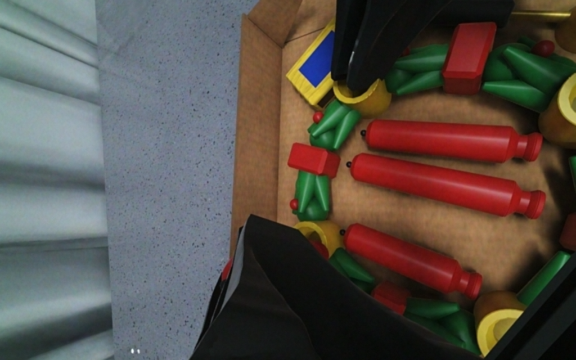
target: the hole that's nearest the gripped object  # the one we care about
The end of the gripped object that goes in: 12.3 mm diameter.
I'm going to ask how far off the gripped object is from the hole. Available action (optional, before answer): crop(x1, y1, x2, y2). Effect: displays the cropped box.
crop(250, 180, 400, 330)
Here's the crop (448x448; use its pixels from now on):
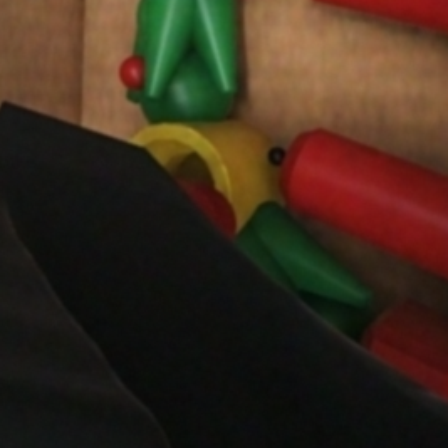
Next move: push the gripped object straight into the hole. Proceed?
No. Swing the gripped object's back end 3° towards the camera, pivoting on its leading end. Move the gripped object 5.9 mm up in the image and 10.7 mm away from the camera. Then slide it straight in.
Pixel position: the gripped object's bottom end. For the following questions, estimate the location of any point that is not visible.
(205, 221)
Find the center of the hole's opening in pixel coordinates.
(167, 192)
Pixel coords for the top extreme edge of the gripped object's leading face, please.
(195, 182)
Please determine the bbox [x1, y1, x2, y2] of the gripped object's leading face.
[172, 181, 240, 260]
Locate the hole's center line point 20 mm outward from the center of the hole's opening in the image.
(104, 205)
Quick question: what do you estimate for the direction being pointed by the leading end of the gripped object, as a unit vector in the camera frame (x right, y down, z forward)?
[0.58, 0.07, 0.81]
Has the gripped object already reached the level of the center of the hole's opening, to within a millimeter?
No
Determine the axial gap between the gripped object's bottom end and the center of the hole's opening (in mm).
9.2 mm
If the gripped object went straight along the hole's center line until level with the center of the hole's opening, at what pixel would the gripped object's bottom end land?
(230, 213)
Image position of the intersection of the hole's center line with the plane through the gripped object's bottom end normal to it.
(140, 197)
